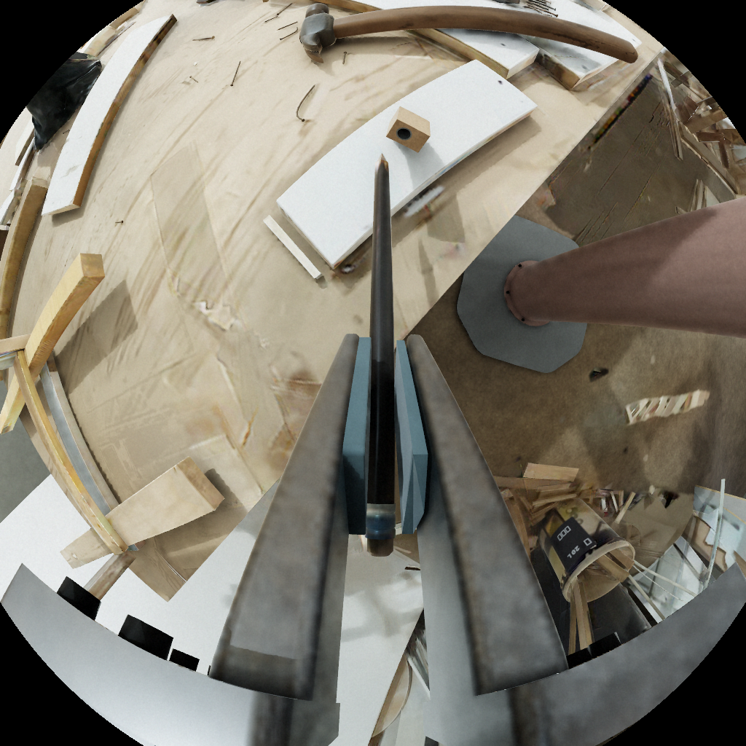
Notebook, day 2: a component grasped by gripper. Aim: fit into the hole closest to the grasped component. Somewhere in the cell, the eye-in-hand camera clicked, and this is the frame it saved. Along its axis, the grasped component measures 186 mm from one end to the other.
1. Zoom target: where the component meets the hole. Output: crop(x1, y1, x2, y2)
crop(330, 100, 430, 200)
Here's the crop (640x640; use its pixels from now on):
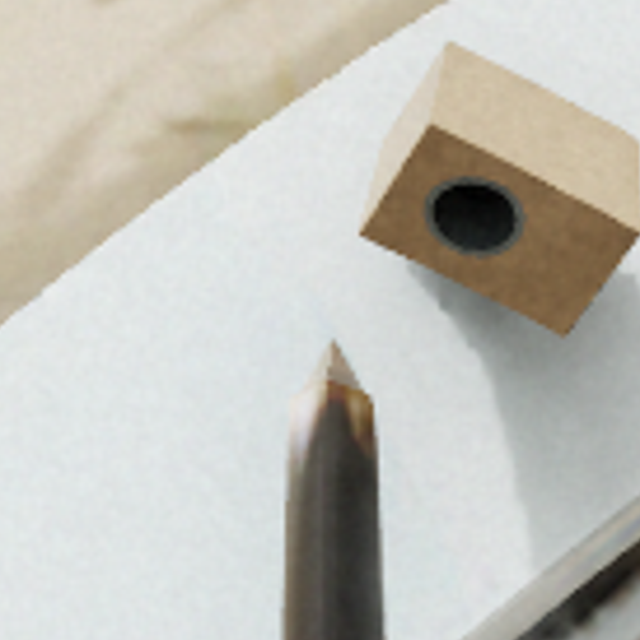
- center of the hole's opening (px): (473, 216)
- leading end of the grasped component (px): (333, 342)
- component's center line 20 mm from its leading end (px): (333, 439)
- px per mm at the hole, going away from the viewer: 9.8
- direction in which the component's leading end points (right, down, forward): [0.02, -0.92, 0.39]
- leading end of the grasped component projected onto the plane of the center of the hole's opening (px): (334, 338)
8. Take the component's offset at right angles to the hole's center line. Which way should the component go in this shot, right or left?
It should go right.
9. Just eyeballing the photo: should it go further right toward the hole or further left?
It should go further right.
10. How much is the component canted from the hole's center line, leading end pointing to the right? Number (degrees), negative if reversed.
-6
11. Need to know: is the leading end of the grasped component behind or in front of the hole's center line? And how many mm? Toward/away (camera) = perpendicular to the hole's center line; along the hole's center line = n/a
15.2 mm behind
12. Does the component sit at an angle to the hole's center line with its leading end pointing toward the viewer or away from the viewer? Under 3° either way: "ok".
ok
